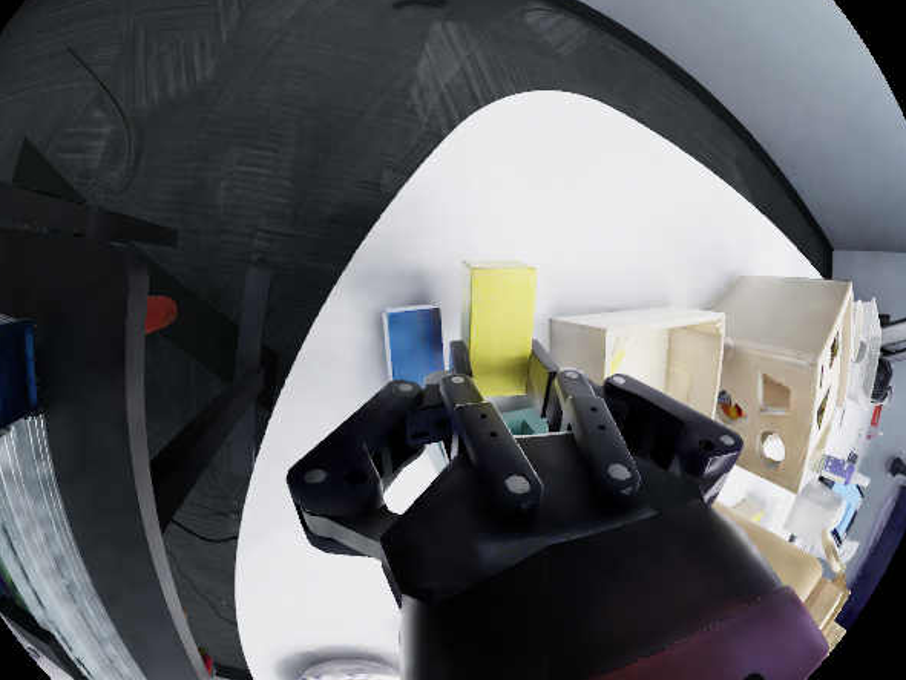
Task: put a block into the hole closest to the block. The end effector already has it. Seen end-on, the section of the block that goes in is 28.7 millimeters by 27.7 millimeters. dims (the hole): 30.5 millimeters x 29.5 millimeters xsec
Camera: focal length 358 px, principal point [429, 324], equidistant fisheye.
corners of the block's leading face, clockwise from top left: [459, 373], [511, 371], [526, 395], [466, 399]
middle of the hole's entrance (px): [510, 438]

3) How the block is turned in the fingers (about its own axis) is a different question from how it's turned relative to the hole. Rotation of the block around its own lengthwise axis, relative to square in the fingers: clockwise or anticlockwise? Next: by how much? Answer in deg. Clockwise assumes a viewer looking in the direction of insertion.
2.4° anticlockwise
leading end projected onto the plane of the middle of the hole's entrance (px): [486, 440]

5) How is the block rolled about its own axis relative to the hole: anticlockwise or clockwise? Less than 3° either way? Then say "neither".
clockwise

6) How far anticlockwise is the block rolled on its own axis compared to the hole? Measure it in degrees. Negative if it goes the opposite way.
-10.4

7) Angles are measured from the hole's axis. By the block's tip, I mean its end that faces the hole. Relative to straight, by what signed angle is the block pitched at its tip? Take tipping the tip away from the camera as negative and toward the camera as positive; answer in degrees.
+3.6°

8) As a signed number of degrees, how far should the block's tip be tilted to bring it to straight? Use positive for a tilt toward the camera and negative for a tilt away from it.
-3.6°
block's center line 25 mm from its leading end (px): [493, 336]

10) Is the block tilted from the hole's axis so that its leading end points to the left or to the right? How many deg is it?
0.2° right

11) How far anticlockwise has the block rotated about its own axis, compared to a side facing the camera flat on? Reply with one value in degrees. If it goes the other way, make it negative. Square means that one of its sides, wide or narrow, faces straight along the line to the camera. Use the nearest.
+13.6
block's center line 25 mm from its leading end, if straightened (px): [493, 337]
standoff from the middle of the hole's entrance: 36 mm

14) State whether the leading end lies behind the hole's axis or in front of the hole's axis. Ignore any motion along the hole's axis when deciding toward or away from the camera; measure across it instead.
in front

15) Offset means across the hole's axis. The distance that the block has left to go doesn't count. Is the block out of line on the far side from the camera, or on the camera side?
On the camera side, 4 mm.
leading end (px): [491, 384]
